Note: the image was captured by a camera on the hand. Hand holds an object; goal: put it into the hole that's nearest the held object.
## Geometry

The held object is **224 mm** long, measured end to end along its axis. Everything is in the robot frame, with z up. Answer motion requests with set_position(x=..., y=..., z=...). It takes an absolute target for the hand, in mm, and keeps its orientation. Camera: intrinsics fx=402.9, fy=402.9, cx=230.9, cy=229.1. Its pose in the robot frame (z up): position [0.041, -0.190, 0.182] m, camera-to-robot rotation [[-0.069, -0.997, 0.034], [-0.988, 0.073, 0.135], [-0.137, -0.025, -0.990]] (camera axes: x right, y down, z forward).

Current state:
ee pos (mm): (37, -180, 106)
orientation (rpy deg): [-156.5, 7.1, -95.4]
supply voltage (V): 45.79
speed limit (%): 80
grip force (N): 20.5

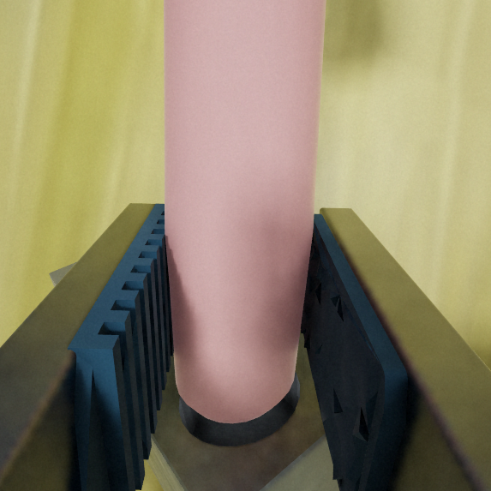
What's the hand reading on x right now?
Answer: 37

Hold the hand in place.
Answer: set_position(x=37, y=-180, z=106)
